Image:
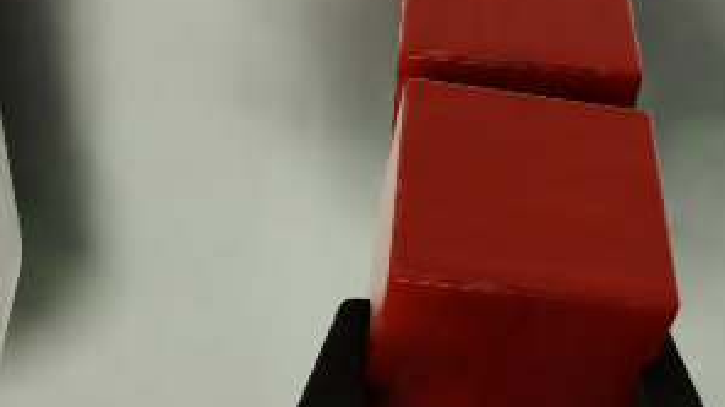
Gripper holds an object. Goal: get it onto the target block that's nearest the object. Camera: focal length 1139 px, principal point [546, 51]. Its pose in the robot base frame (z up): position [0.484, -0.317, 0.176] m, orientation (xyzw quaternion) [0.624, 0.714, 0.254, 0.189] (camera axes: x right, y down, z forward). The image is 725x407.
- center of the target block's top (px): [507, 154]
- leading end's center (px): [506, 176]
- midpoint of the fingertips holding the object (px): [498, 321]
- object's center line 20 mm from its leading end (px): [508, 298]
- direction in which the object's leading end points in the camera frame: [-0.04, -0.65, 0.76]
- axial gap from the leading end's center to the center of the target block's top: 3 mm
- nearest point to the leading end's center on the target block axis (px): [508, 167]
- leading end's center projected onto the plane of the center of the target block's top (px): [506, 163]
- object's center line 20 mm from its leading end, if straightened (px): [509, 291]
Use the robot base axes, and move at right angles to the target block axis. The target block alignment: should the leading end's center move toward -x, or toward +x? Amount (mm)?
2 mm -x
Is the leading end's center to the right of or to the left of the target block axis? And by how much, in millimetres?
0 mm
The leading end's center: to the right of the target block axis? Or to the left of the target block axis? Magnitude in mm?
0 mm
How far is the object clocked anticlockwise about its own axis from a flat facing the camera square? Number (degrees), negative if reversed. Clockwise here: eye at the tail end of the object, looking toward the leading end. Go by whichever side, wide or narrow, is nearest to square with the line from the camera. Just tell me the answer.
-12
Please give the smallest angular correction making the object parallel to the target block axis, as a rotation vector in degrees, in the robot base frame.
[0, -4, 0]
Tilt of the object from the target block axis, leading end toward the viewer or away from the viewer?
toward
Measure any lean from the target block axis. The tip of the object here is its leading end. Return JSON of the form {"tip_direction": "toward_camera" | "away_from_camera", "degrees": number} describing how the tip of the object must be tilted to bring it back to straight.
{"tip_direction": "away_from_camera", "degrees": 4}
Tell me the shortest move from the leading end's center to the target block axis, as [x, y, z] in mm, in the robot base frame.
[-1.6, 0.1, 0.0]
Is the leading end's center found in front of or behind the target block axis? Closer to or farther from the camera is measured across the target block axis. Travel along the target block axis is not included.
behind
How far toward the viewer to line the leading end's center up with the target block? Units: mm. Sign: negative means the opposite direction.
+2
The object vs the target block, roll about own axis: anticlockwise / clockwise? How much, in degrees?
4° clockwise
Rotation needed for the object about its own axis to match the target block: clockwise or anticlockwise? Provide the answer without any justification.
anticlockwise
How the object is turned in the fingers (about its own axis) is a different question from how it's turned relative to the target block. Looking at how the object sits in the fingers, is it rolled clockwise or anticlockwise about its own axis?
clockwise
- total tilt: 4°
